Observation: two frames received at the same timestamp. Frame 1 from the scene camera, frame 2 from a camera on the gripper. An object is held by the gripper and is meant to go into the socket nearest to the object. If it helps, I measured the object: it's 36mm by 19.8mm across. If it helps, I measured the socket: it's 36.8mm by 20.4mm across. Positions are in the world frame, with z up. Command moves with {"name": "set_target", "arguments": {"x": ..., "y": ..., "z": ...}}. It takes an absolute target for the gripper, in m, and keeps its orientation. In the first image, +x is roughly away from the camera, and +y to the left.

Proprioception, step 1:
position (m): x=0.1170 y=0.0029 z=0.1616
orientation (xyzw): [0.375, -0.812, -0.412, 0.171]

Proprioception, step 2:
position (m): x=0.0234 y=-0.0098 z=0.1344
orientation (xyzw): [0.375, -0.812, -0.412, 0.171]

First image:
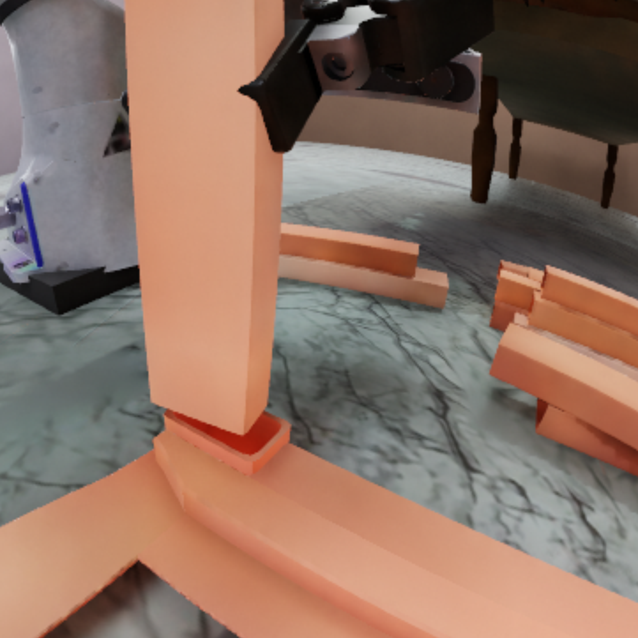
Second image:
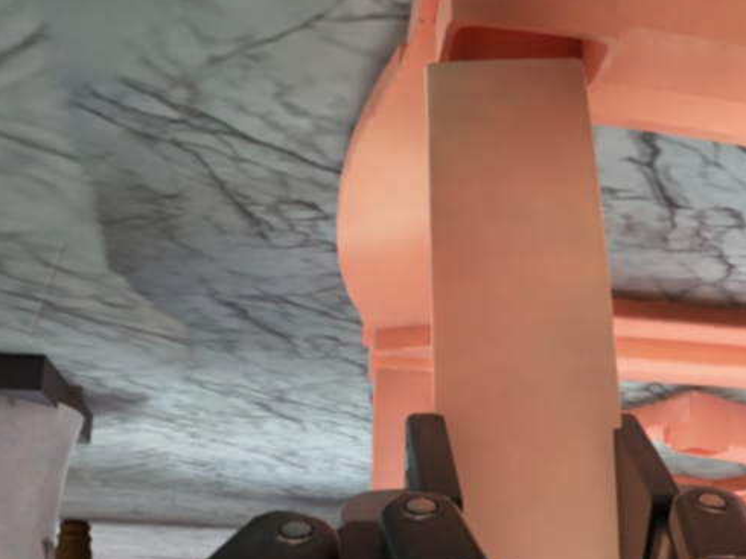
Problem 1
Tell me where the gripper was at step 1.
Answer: x=0.1170 y=0.0029 z=0.1616
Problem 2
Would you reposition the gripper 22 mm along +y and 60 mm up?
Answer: {"name": "set_target", "arguments": {"x": 0.0234, "y": 0.0122, "z": 0.1944}}
